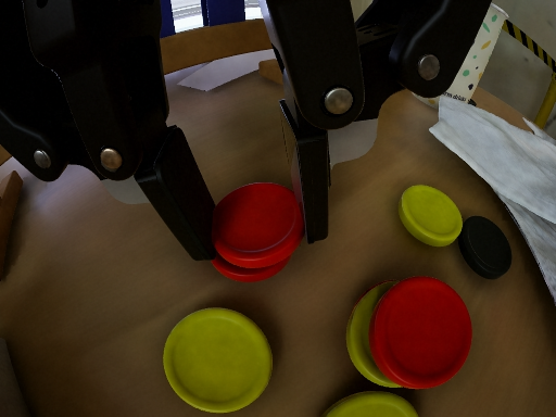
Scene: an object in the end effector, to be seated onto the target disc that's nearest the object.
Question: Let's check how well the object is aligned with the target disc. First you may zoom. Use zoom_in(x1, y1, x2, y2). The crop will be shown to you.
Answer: zoom_in(140, 120, 340, 320)
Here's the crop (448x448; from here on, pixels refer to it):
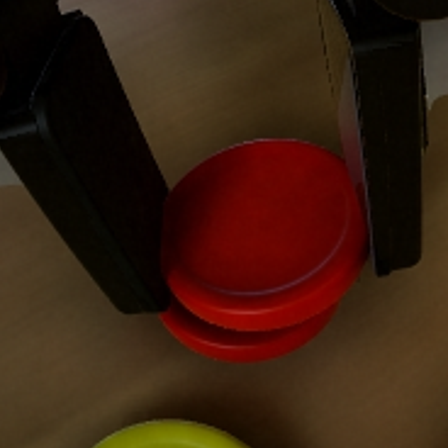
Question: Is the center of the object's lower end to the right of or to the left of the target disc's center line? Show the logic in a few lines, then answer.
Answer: Bottom at x=265, y=237, target disc at x=244, y=255
Gap along the axis ≈ 4.2 mm
Pushed straight on, it lands at x=267, y=253
Its miss has a component of 23.5 px to the right
Scale that way ≈ 6.45 px/mm
Offset = 23.5 / 6.45 = 3.6 mm
Final answer: right
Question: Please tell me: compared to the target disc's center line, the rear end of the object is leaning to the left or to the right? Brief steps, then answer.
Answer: Bottom at x=265, y=237
10 mm back along its center line: x=250, y=193
If it were straight, that would be at x=259, y=193
The difference has a component of 8.8 px to the left
At about 7.43 px/mm, that's 8.8 / 7.43 = 1.2 mm
Its rear end leans asin(1.2 / 10) = 7° that way, so its bottom points to the right
Final answer: left
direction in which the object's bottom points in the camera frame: [0.13, 0.64, 0.75]
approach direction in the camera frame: [0.01, 0.65, 0.76]
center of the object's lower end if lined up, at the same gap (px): x=240, y=239
